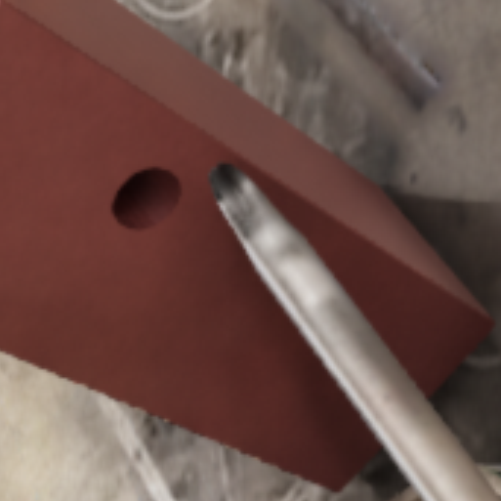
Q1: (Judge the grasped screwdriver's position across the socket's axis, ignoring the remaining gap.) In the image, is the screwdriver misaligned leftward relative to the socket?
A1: No
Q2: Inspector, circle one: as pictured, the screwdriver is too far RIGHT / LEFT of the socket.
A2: Right
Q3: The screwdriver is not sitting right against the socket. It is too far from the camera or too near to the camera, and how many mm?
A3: Too near to the camera, by 1.9 mm.
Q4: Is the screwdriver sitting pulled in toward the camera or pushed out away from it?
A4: Pulled in toward the camera, 1.9 mm.
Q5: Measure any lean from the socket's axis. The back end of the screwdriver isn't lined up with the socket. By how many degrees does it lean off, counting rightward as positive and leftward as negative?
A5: -2°
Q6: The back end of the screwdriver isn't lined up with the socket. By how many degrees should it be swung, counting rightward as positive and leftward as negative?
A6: +2°
